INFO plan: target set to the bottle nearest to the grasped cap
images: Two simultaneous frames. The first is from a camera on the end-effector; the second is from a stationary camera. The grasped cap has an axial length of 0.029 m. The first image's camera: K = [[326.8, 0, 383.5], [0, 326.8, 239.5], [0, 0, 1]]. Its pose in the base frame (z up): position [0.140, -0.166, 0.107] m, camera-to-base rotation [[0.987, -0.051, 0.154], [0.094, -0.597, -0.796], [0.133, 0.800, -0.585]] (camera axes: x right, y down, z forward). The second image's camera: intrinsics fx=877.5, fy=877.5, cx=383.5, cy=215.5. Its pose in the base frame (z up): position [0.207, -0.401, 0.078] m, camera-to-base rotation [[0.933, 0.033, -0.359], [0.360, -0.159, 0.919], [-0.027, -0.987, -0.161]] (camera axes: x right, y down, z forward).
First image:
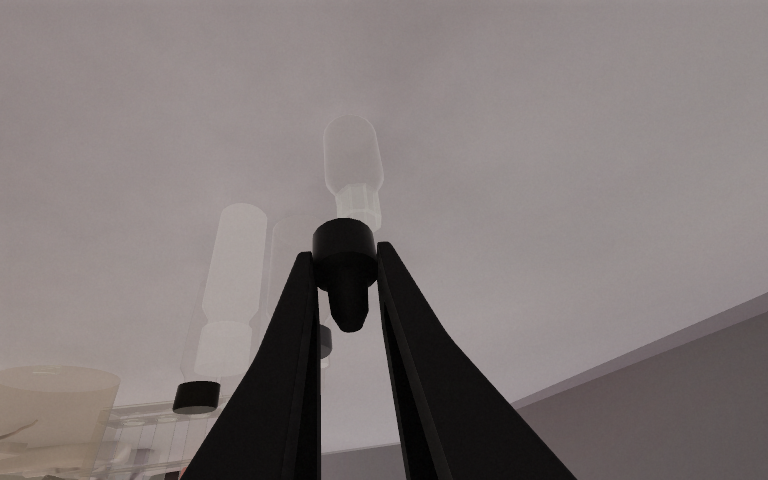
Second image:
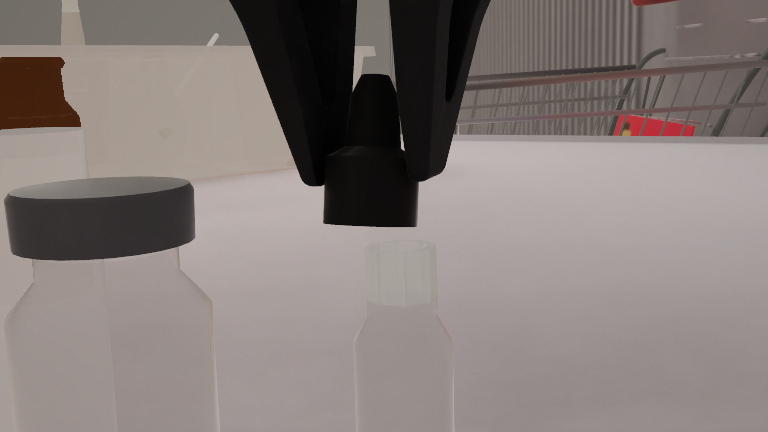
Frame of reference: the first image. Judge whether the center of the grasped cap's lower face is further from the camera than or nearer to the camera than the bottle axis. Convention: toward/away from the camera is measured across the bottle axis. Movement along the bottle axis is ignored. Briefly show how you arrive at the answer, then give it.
The first image: leading end at (343,240), bottle at (359,223)
The second image: leading end at (370,225), bottle at (399,245)
Let g be the gap along the axis, d the offset away from the first image's camera, and s the offset to the right in the first image
s ≈ -5.4 mm
In the first image it looks 4.5 mm out along the axis: 0.78 g + 0.63 d + 0.02 s = 4.5
In the second image it looks 4.1 mm out along the axis: 0.98 g - 0.19 d - 0.05 s = 4.1
Solving: g = 4.3 mm, d = 2.0 mm
Answer: Further

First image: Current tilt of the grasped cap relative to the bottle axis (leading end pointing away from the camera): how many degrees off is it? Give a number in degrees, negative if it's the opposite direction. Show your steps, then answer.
Leading end at (343,240)
20 mm back along its center line: (347,295)
If it were straight, that would be at (347,301)
The difference has a component of 5.2 px nearer to the camera
At about 1.74 px/mm, that's 5.2 / 1.74 = 3.0 mm
Its rear end leans asin(3.0 / 20) = 9° that way, so its leading end points further from the camera
Answer: 9

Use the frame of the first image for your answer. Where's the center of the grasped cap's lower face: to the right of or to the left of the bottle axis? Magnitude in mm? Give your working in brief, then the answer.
Leading end at (343,240), bottle at (359,223)
Gap along the axis ≈ 4.3 mm
Pushed straight on, it lands at (342,229)
Its miss has a component of 17.6 px to the left
Scale that way ≈ 3.28 px/mm
Offset = 17.6 / 3.28 = 5.4 mm
Answer: 5.4 mm left

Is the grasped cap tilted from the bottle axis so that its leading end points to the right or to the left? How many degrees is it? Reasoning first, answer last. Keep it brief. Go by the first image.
Leading end at (343,240)
20 mm back along its center line: (347,295)
If it were straight, that would be at (347,301)
The difference has a component of 0.5 px to the right
At about 3.86 px/mm, that's 0.5 / 3.86 = 0.1 mm
Its rear end leans asin(0.1 / 20) = 0° that way
Answer: 0°

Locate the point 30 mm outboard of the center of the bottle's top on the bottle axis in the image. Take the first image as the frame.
(370,316)

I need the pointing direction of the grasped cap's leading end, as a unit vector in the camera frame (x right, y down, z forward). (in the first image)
[-0.14, -0.70, 0.70]

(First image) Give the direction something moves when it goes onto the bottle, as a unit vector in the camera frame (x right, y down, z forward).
[-0.13, -0.80, 0.58]

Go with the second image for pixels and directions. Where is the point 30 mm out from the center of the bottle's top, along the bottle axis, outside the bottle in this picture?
(396,91)

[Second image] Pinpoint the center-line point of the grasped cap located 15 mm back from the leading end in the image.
(371,148)

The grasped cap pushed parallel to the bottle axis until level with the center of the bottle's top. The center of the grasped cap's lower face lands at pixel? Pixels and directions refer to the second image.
(370,246)

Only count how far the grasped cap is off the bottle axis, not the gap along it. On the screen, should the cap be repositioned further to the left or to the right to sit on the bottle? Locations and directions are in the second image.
It should be repositioned further to the right.

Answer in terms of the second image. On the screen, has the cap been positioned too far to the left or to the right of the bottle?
It has been positioned too far to the left.
